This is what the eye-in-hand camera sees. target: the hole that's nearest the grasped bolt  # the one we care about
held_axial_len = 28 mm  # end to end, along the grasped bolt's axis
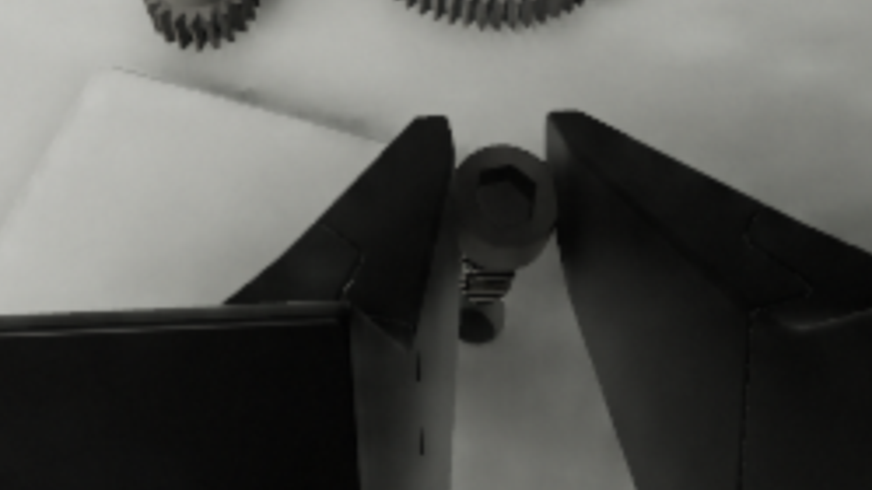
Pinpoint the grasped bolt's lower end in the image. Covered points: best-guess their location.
(483, 273)
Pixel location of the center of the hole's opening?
(475, 311)
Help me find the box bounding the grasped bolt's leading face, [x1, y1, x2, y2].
[454, 244, 512, 304]
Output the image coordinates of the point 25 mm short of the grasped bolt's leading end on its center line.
(502, 204)
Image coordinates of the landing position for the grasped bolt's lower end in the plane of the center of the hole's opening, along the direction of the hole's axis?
(476, 301)
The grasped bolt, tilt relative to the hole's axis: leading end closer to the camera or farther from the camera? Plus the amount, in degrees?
0 deg
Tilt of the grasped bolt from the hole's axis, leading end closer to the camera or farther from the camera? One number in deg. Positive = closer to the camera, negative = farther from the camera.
0
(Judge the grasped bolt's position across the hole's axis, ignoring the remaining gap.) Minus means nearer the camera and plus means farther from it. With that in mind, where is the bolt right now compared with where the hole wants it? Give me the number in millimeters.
+1.5 mm
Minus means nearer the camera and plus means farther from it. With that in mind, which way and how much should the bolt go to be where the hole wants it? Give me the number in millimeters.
-1.5 mm
